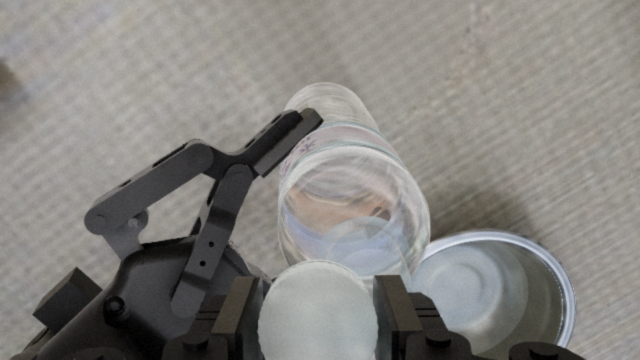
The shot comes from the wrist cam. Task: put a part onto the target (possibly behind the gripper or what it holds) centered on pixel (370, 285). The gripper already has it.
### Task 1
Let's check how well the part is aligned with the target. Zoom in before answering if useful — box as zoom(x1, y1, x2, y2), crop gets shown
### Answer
zoom(190, 40, 510, 360)
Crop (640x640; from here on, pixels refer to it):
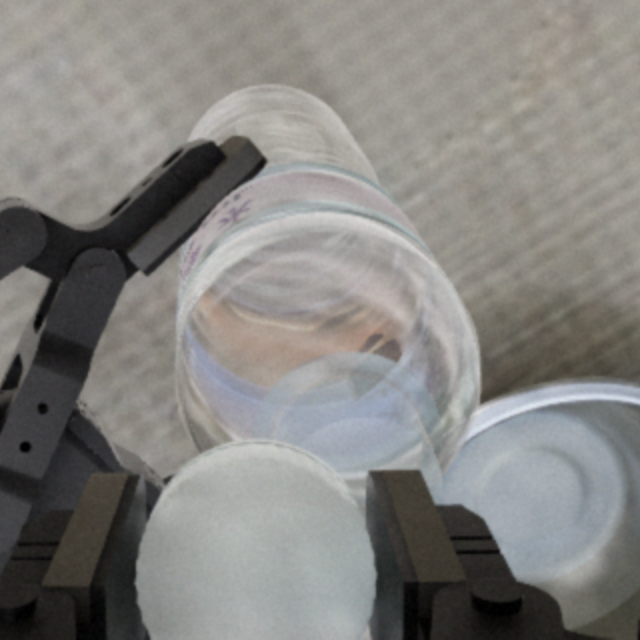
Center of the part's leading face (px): (256, 552)
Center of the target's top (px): (361, 491)
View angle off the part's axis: 12.0°
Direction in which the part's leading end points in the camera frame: [0.02, 0.02, 1.00]
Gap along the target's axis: 17.1 mm
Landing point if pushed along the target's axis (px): (249, 490)
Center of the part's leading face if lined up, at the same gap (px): (379, 553)

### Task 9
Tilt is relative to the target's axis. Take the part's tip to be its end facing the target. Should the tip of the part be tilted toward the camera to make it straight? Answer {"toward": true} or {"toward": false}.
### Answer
{"toward": true}

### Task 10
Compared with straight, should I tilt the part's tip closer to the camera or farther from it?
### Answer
Closer to the camera.

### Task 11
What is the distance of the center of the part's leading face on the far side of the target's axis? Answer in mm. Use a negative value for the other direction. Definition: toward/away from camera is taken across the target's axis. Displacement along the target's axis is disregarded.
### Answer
-3.9

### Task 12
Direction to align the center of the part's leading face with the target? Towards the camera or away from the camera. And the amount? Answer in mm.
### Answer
Away, 3.9 mm
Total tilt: 20.5°
